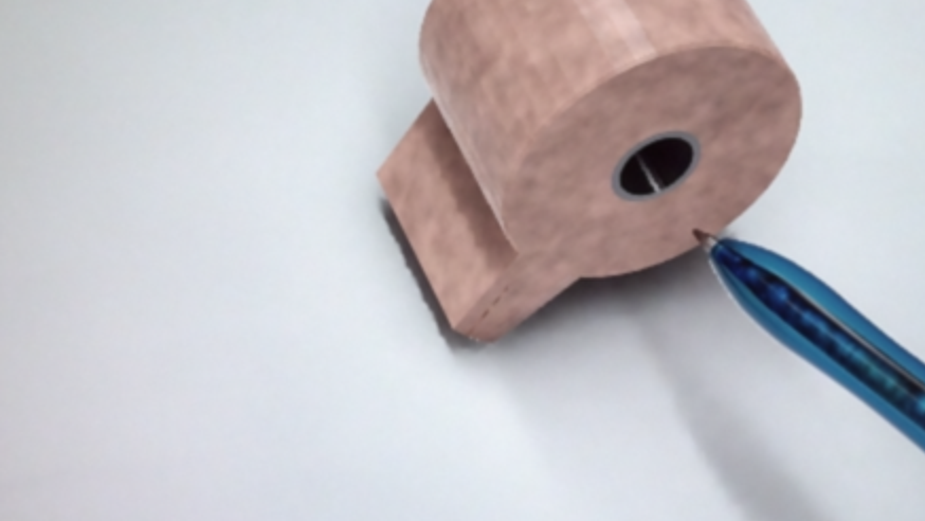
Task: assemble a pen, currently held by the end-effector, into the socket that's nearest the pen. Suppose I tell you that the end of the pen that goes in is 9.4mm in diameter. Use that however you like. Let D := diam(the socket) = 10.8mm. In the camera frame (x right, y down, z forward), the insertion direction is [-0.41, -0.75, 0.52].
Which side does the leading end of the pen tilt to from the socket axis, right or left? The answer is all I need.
Left
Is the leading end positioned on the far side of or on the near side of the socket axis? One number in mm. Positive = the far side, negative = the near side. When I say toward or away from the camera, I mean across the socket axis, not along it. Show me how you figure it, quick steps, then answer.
Leading end at [693, 230], socket at [656, 166]
Gap along the axis ≈ 11.6 mm
Pushed straight in, it lands at [656, 168]
Its miss has a component of 1.4 px to the far side
Scale that way ≈ 4.34 px/mm
Offset = 1.4 / 4.34 = 0.3 mm
Answer: 0.3
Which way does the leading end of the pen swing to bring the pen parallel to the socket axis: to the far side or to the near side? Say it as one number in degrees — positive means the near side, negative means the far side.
4
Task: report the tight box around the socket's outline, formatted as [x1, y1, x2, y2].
[619, 137, 693, 195]
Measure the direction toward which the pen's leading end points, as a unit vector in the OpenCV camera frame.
[-0.64, -0.52, 0.57]
